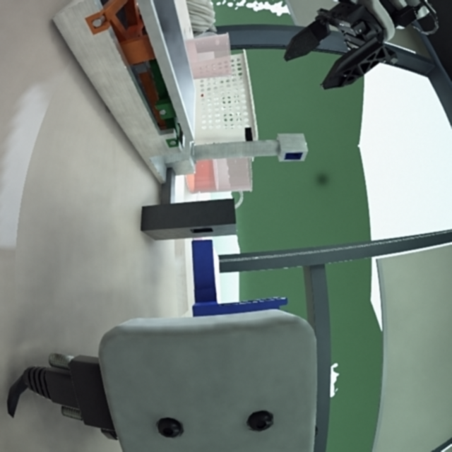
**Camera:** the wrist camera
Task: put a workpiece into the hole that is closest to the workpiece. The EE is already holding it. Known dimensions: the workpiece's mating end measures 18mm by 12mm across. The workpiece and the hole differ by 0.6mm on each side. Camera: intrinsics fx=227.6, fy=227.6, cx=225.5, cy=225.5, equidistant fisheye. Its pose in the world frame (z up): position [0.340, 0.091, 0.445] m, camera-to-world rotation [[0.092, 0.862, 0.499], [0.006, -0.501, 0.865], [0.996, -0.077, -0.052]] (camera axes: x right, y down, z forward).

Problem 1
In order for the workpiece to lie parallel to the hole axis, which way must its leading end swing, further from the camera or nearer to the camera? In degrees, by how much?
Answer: further, 1 degree
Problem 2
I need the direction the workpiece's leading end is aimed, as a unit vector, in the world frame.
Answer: [-0.71, 0.71, -0.02]
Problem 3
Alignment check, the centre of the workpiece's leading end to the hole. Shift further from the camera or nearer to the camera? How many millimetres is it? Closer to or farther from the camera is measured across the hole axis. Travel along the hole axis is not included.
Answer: Hard to tell from this view: probably between 11 mm nearer and 2 mm further. I'd look again from closer, or from another side.
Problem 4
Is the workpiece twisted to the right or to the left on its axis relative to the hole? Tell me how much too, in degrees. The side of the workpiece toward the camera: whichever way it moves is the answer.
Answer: right, 7 degrees
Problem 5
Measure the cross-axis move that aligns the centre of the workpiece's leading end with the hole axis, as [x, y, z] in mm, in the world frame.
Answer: [-0.1, -0.1, 0.0]
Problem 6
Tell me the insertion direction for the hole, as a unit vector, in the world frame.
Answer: [-0.69, 0.73, 0.00]
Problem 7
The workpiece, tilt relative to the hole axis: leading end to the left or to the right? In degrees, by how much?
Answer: left, 1 degree
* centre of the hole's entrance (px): (201,230)
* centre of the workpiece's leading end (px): (202,240)
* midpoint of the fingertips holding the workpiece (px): (208,336)
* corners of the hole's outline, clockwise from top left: (189,229), (211,227), (213,231), (192,233)
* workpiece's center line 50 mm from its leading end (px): (206,299)
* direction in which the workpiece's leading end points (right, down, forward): [-0.08, -0.96, 0.26]
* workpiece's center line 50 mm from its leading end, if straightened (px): (204,299)
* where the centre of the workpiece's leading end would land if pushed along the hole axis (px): (201,230)
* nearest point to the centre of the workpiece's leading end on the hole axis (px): (202,240)
